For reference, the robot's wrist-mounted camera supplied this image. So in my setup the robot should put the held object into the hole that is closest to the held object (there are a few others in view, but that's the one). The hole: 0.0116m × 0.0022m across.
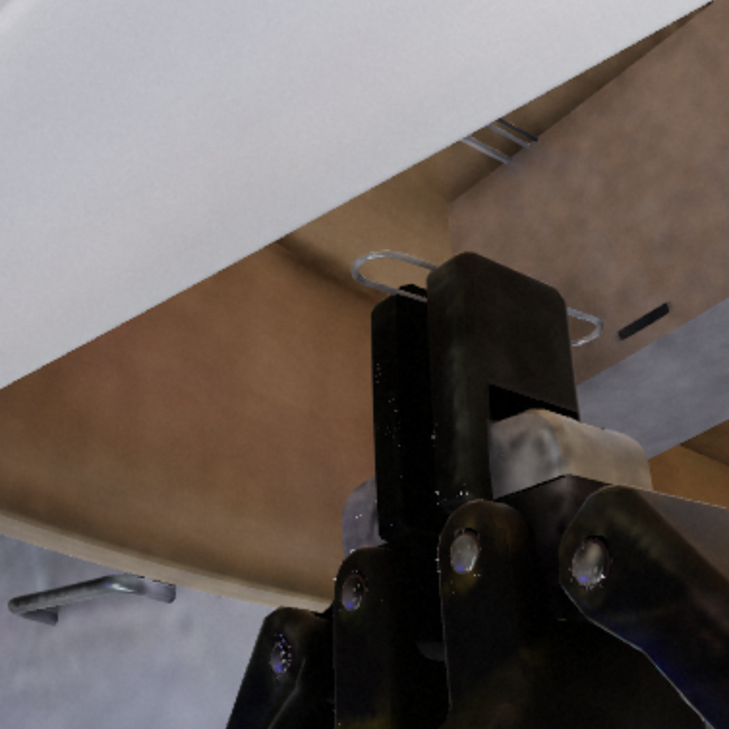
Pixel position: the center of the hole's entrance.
(643, 322)

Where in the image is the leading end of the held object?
(593, 337)

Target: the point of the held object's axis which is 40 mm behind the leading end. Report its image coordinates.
(405, 279)

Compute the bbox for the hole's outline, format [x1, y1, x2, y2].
[619, 303, 668, 340]

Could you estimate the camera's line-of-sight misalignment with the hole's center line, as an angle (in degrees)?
43°

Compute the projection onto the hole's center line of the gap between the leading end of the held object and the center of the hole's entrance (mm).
9.9 mm

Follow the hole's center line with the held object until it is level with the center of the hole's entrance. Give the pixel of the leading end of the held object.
(632, 351)

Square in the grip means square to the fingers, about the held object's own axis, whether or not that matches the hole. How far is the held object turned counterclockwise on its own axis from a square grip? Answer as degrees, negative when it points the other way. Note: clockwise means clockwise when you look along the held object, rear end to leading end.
2

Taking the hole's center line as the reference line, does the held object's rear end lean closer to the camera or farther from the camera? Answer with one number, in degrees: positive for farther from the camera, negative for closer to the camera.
-2

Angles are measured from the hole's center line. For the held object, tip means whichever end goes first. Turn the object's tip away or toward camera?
toward

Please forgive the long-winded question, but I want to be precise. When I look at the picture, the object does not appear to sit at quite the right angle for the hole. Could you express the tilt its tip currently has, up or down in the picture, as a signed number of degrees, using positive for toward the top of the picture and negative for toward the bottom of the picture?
+2°

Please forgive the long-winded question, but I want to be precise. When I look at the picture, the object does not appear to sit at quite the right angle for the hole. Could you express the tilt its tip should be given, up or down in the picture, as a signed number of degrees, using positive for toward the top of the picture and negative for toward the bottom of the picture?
-2°

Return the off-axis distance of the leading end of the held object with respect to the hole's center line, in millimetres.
5.4 mm
